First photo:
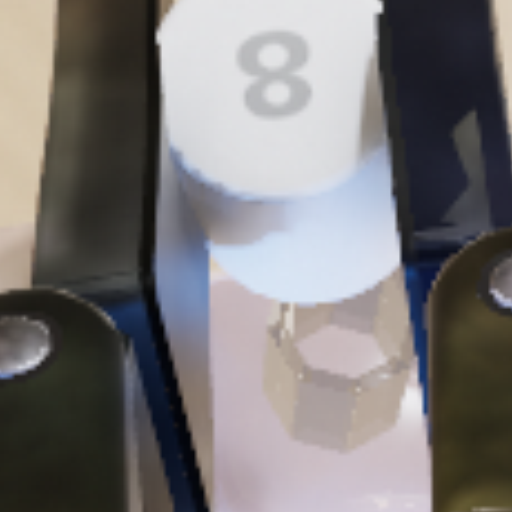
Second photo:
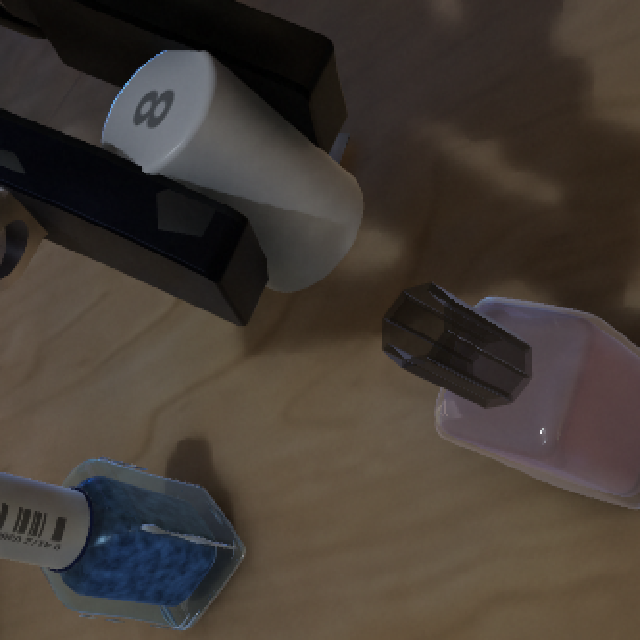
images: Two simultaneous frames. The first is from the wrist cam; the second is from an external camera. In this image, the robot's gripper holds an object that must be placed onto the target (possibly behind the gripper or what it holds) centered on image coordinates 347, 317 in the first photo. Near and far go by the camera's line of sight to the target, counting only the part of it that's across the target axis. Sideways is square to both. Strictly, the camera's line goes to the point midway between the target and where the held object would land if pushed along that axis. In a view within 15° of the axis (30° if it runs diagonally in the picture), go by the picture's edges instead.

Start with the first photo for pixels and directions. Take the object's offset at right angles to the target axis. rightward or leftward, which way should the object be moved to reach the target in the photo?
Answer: rightward
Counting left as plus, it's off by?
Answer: 4 mm
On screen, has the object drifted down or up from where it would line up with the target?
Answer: Up
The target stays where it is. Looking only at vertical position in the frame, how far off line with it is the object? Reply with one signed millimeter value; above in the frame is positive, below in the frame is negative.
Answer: +2 mm
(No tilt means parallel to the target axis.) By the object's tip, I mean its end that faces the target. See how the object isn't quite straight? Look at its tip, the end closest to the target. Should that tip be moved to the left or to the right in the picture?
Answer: Left
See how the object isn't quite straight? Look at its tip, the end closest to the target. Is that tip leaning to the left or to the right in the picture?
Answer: Right
